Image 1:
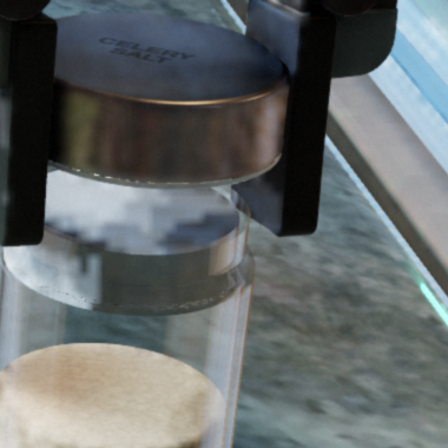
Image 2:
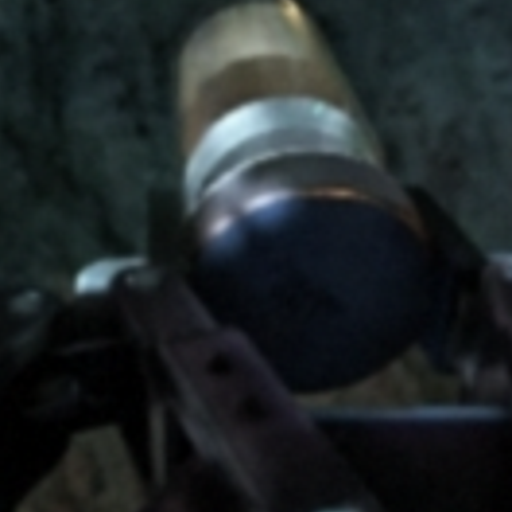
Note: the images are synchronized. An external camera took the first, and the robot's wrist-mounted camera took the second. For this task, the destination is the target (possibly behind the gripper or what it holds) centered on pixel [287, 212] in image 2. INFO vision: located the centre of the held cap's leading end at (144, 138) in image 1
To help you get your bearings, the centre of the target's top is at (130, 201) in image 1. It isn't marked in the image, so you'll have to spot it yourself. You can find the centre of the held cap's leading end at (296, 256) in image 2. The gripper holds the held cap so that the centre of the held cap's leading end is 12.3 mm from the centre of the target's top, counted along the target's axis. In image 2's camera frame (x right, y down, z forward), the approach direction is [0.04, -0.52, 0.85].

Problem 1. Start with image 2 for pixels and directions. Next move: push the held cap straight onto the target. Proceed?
Not yet. Shift the held cap 2.1 mm to the near side. Then slide it straight on.
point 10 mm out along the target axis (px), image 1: (137, 146)
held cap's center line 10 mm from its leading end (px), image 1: (150, 80)
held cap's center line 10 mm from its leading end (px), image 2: (305, 285)
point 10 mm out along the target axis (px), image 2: (294, 239)
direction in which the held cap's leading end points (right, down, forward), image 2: [0.03, -0.49, 0.87]
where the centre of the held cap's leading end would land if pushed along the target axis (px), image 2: (286, 221)
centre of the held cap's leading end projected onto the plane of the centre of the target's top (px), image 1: (136, 206)
